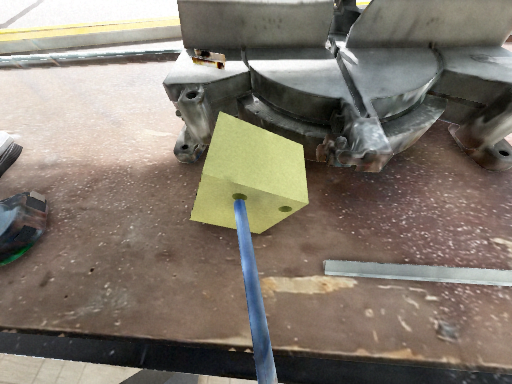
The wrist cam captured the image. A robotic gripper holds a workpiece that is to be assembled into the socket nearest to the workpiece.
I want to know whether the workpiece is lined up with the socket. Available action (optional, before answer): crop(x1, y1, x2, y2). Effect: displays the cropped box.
crop(190, 170, 290, 270)
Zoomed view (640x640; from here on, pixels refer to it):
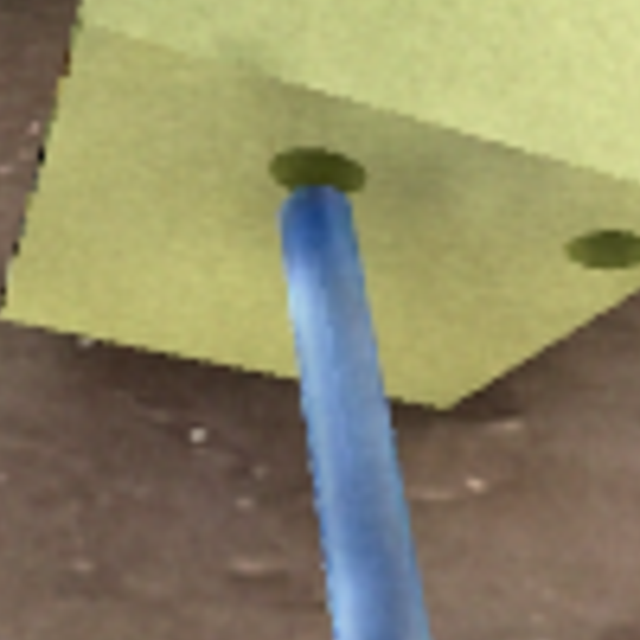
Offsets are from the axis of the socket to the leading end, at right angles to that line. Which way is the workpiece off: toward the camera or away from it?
Toward the camera, 2.6 mm.
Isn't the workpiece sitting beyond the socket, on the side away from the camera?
No
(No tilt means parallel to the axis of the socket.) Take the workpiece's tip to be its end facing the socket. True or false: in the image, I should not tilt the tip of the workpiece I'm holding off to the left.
True
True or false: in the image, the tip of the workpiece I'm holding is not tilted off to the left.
False
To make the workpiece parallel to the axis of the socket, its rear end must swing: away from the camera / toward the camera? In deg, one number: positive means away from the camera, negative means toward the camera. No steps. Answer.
7.3
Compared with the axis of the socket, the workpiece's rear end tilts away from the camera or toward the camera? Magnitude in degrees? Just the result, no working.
Toward, 7.3°
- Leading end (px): (312, 200)
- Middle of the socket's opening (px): (318, 173)
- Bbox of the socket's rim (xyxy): [268, 148, 367, 197]
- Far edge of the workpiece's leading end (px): (311, 220)
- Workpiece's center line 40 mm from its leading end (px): (371, 575)
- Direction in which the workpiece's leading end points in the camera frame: [-0.19, -0.79, 0.58]
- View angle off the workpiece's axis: 56.5°
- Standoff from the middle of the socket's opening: 0.0047 m
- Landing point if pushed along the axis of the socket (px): (317, 162)
